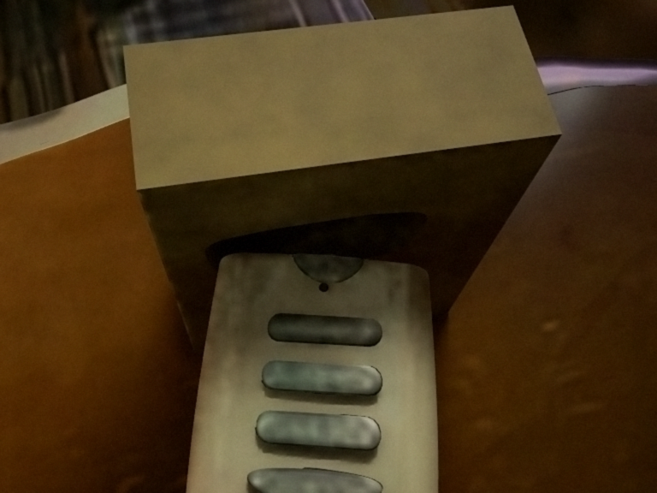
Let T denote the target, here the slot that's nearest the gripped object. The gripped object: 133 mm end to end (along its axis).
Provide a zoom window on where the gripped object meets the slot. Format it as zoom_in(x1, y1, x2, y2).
zoom_in(90, 83, 500, 493)
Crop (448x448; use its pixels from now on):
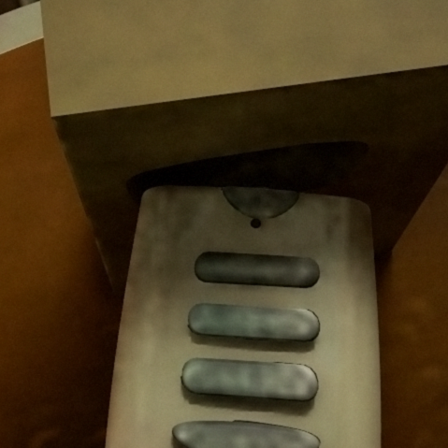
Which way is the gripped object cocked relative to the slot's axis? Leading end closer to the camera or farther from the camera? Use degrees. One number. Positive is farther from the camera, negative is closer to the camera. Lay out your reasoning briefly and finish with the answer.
If it were straight, the gripped object would be seen about 68° from end-on
It's seen about 66° from end-on
Its back end leans 68 - 66 = 2° closer to the camera, so its leading end points farther from the camera
So: +2
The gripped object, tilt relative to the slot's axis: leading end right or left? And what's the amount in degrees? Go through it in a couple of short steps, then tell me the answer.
Leading end at [255, 204]
30 mm back along its center line: [248, 341]
If it were straight, that would be at [283, 340]
The difference has a component of 34.0 px left
At about 4.97 px/mm, that's 34.0 / 4.97 = 6.8 mm
Its back end leans asin(6.8 / 30) = 13° that way, so its leading end points right
So: right, 13°
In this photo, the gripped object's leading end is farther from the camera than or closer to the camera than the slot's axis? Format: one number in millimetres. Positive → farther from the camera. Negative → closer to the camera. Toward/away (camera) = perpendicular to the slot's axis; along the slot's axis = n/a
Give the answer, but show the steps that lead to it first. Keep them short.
Leading end at [255, 204], slot at [248, 177]
Gap along the axis ≈ 6.5 mm
Pushed straight in, it lands at [250, 178]
Its miss has a component of 0.6 px farther from the camera
Scale that way ≈ 1.84 px/mm
Offset = 0.6 / 1.84 = 0.3 mm
So: +0.3
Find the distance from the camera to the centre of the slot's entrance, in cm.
17.3 cm
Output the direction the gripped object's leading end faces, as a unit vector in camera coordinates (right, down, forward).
[0.04, -0.90, 0.43]
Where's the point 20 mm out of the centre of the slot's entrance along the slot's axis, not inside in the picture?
[266, 263]
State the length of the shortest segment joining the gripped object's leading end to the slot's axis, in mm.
0.4 mm
